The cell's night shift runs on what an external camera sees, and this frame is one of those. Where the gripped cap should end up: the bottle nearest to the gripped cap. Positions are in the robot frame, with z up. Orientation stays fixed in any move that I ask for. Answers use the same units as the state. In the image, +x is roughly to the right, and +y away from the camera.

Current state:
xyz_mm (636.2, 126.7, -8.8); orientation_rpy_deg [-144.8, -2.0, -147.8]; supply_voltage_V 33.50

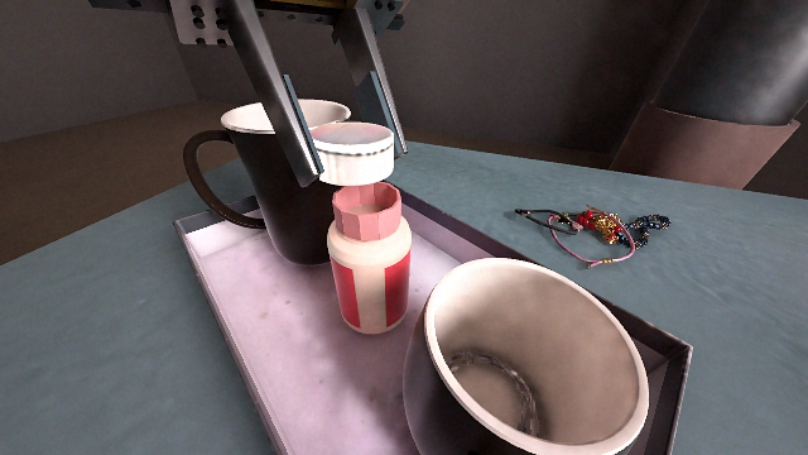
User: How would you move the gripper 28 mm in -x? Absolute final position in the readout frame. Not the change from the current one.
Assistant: (608.2, 126.7, -8.8)
